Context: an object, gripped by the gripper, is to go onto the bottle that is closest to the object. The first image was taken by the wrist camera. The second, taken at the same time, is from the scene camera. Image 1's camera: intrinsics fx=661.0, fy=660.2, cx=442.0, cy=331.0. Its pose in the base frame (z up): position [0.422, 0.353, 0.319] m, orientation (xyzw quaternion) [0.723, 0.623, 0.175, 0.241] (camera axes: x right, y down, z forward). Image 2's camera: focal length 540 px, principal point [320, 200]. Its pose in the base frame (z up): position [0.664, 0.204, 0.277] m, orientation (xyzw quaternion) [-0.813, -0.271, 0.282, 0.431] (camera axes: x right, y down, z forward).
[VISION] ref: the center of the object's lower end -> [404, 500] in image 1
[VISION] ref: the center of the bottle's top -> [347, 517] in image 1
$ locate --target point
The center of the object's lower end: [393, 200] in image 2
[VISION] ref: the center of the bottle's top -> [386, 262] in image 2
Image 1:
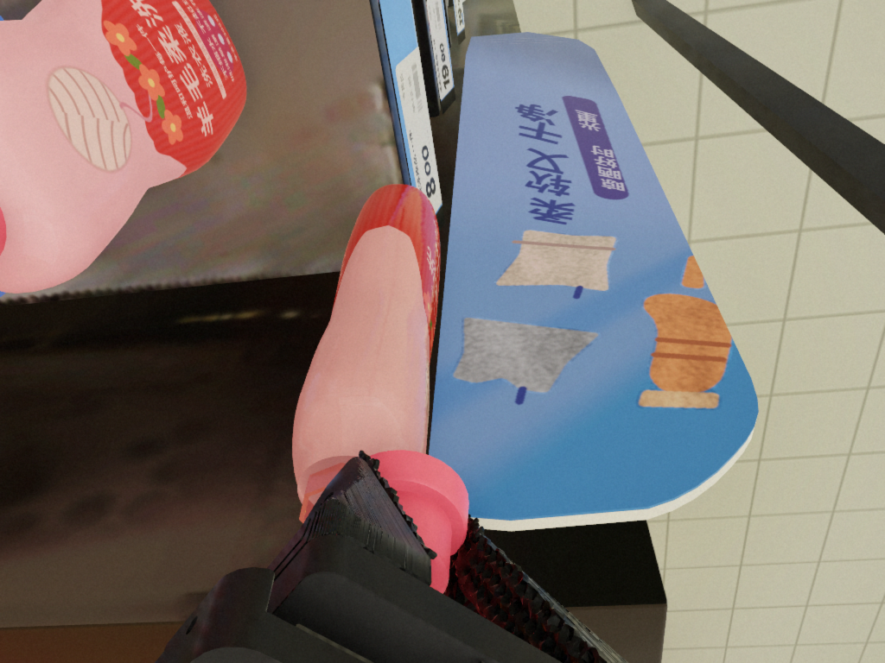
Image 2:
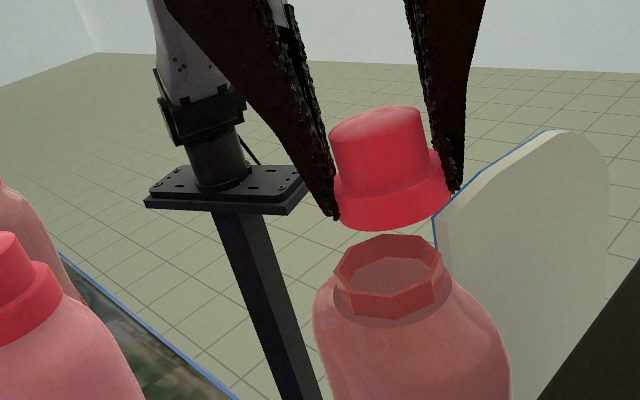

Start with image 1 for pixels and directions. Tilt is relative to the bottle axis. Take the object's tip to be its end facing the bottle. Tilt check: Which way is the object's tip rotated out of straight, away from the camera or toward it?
The tip is rotated 5° away from the camera.

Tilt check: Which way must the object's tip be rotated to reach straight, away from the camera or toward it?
The tip must be rotated 5° toward the camera.

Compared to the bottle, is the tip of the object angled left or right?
Right.

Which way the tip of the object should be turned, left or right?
It should be turned to the left.

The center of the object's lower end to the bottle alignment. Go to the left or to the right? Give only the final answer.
Left

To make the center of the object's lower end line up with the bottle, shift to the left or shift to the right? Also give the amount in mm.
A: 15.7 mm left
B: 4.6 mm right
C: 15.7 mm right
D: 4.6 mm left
A

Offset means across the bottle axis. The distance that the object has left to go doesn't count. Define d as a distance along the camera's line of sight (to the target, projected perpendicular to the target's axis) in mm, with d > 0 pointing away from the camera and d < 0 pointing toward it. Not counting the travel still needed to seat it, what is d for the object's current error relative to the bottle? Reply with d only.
-18.3

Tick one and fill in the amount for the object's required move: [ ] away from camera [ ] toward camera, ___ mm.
Away from camera, 18.3 mm
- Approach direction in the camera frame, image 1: [0.05, -0.57, 0.82]
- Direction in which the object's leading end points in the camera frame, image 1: [0.06, -0.49, 0.87]
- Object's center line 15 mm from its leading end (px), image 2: [382, 157]
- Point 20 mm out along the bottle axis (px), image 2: [373, 202]
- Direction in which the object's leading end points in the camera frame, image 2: [0.29, 0.87, 0.40]
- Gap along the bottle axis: 5.9 mm
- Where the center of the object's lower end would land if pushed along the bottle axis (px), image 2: [396, 216]
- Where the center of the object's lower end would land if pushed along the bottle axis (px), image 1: [406, 484]

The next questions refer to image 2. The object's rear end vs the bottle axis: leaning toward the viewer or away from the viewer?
Away
